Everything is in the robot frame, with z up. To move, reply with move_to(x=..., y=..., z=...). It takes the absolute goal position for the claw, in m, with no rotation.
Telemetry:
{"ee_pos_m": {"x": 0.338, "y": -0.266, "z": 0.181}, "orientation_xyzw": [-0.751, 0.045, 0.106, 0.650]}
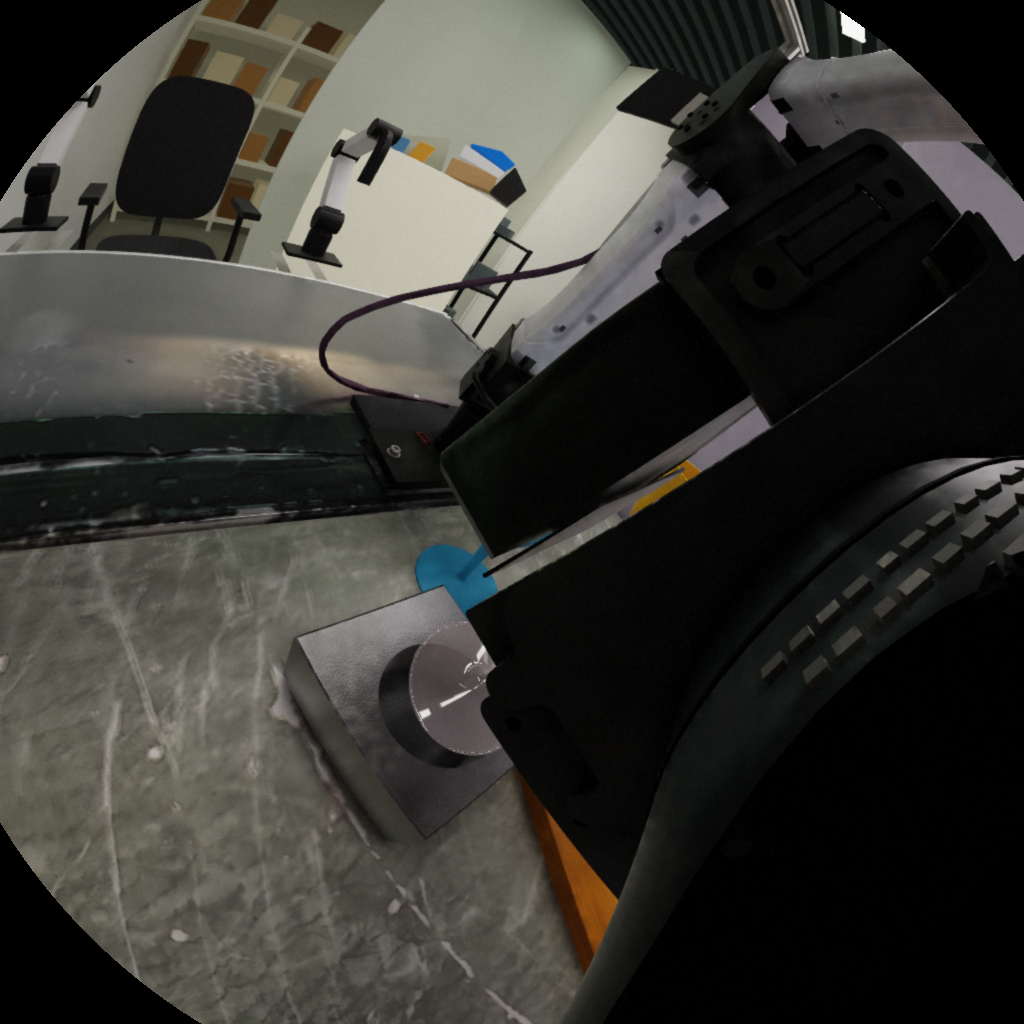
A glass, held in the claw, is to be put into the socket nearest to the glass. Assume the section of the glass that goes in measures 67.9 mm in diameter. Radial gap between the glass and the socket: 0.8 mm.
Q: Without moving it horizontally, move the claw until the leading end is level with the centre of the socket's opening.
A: move_to(x=0.338, y=-0.266, z=0.164)
